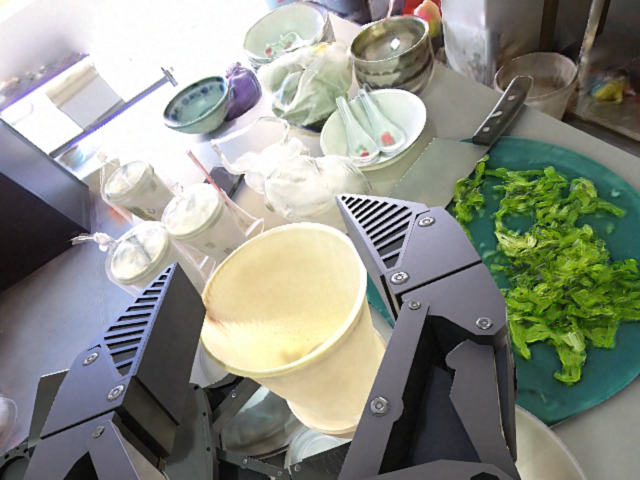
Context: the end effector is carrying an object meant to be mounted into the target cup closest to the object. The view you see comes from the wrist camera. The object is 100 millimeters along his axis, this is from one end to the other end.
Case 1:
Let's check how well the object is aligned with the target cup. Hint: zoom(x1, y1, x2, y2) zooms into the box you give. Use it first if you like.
zoom(220, 160, 540, 480)
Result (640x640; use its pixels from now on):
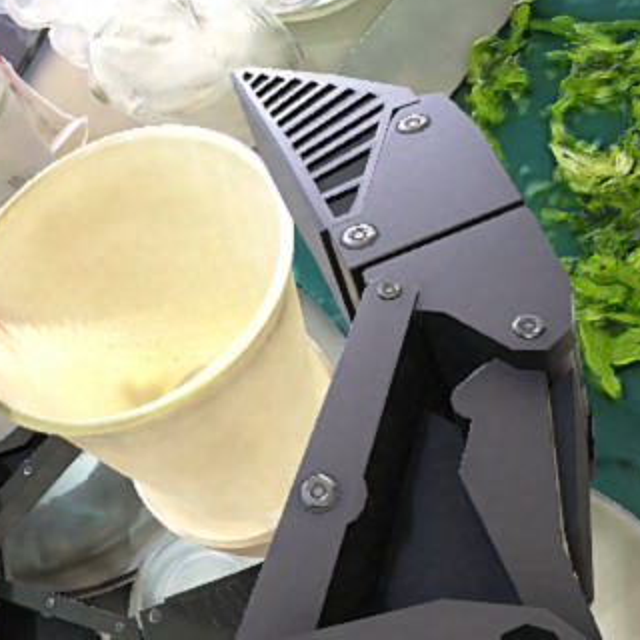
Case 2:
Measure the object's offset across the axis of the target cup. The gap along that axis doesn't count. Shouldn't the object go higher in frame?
Yes
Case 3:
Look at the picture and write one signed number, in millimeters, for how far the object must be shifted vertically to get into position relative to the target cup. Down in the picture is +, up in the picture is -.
-10.7 mm
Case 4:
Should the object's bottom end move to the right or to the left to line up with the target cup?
left
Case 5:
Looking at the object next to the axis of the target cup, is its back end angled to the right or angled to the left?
right
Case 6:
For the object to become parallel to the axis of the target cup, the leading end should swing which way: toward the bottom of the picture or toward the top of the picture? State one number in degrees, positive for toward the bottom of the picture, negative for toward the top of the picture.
-9
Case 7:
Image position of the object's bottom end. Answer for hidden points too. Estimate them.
(238, 434)
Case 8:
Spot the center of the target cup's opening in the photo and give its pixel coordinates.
(228, 418)
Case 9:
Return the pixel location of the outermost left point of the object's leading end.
(160, 440)
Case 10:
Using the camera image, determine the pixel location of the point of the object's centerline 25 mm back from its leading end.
(214, 399)
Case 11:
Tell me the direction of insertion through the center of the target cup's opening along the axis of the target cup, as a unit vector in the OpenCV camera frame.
[0.35, 0.54, 0.77]
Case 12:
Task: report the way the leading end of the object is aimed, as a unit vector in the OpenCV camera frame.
[0.31, 0.66, 0.69]
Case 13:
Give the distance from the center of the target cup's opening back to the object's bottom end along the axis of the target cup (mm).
18.8
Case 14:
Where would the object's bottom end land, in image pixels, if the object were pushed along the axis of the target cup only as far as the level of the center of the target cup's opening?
(255, 448)
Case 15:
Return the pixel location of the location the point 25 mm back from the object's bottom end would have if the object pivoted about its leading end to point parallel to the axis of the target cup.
(211, 412)
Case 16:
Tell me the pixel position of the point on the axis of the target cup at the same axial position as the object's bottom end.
(210, 403)
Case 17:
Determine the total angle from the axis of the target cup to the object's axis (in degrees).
9
